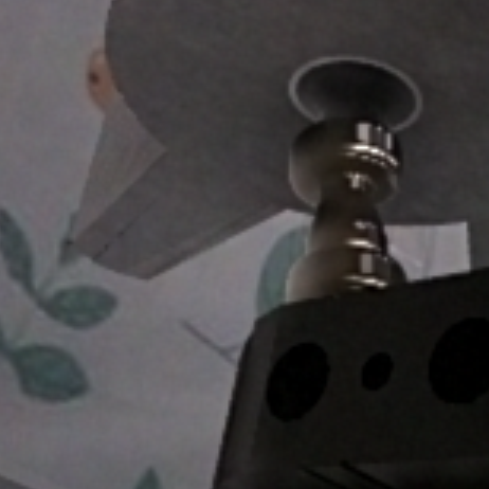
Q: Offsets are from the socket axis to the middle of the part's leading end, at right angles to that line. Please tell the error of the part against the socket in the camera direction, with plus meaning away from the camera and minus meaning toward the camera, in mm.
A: +4.2 mm
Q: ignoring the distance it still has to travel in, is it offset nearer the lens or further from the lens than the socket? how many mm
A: further from the lens, 4.2 mm
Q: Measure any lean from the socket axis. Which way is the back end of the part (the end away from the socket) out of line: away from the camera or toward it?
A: Toward it
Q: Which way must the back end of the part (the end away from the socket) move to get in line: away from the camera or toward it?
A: Away from the camera
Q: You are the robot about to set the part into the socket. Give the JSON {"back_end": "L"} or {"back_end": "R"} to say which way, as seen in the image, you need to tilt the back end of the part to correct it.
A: {"back_end": "L"}
